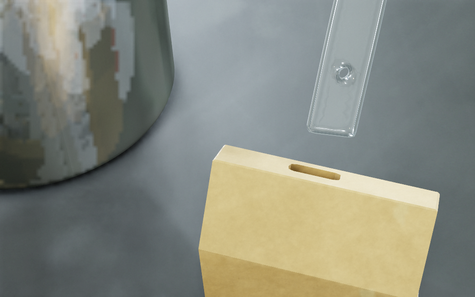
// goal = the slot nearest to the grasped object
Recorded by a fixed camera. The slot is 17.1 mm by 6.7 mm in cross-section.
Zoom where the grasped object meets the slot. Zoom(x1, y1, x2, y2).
zoom(230, 0, 470, 240)
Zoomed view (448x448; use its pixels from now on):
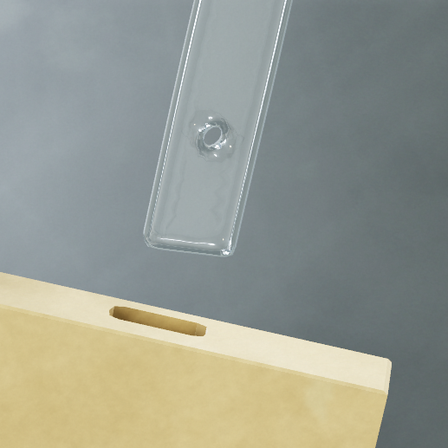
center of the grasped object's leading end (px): x=186, y=252
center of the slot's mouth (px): x=158, y=321
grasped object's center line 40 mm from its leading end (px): x=234, y=17
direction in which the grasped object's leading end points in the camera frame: [-0.17, 0.95, 0.26]
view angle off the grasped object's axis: 77°
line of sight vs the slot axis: 70°
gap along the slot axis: 12.9 mm
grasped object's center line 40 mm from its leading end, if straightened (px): x=232, y=20
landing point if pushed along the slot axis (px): x=172, y=322
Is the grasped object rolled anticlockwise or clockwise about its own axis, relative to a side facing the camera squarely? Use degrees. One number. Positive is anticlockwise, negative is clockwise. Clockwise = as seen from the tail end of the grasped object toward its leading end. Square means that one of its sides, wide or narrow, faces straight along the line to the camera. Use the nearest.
19
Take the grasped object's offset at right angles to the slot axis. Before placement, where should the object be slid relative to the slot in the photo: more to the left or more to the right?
It should be slid more to the left.
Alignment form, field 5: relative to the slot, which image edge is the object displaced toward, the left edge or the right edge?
Right edge
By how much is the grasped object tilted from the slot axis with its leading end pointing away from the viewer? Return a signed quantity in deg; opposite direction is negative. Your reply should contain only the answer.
-5
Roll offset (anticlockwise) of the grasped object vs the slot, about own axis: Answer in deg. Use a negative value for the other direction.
23
